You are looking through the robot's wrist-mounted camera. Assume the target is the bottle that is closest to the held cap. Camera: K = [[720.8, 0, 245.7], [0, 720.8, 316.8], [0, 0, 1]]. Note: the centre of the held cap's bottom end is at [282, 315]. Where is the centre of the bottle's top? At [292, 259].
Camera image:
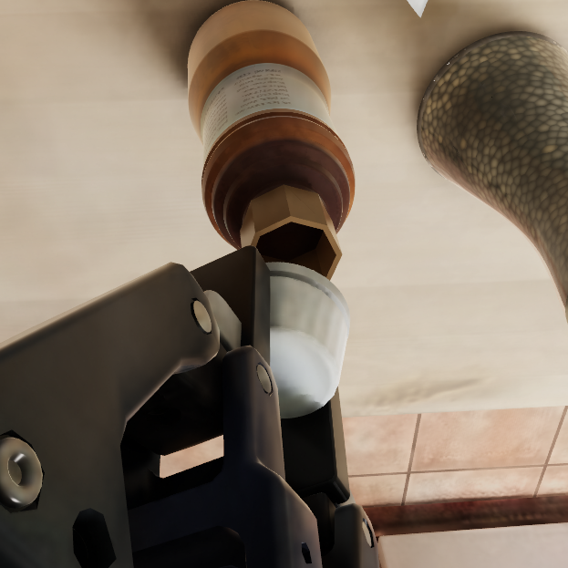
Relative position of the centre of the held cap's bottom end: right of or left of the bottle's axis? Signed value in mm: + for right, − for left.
-4.7
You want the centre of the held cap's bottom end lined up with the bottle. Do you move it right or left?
right
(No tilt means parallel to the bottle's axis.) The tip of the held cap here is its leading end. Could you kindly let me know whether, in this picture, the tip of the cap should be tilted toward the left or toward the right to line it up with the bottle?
The tip should be tilted toward the left.
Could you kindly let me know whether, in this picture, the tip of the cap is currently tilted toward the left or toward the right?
The tip is tilted toward the right.
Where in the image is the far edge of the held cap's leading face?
[292, 363]
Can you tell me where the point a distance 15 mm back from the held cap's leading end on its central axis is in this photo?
[273, 361]
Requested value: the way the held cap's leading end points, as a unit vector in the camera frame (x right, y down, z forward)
[0.17, -0.65, 0.74]
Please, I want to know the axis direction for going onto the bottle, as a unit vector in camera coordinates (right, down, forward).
[-0.06, -0.61, 0.79]
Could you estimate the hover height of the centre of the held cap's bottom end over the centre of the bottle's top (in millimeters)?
22.4 mm
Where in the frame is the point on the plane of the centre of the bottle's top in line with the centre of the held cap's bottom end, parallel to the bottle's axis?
[273, 260]
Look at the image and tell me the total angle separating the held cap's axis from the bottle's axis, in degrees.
14°
